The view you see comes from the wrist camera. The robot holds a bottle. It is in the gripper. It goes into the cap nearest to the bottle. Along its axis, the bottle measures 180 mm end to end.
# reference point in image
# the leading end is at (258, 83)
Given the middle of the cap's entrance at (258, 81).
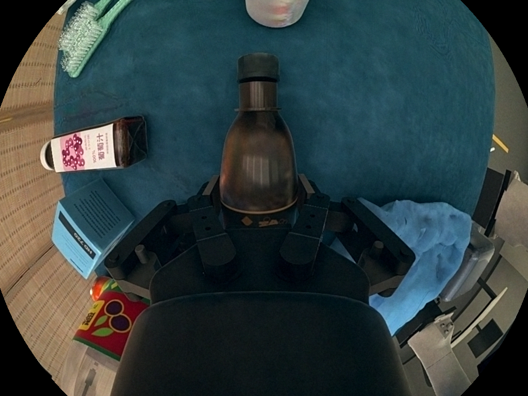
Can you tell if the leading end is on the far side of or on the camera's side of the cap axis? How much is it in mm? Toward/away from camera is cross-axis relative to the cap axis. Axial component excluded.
Hard to tell from this view: probably between 19.0 mm to the camera's side and 3.0 mm to the camera's side. A closer look or another angle would help.
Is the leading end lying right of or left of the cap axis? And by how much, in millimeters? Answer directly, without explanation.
Left, 0.2 mm
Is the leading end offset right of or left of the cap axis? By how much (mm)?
Left, 0.2 mm
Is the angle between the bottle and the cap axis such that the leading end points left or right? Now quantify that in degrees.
Right, 0.2 deg
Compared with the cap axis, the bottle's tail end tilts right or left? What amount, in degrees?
Left, 0.2 deg
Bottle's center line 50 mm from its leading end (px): (258, 155)
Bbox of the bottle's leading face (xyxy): [239, 81, 277, 86]
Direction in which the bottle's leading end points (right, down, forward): [-0.01, -0.90, -0.44]
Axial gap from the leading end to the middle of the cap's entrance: 4.9 mm
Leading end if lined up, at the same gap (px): (258, 87)
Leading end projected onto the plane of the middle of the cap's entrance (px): (258, 77)
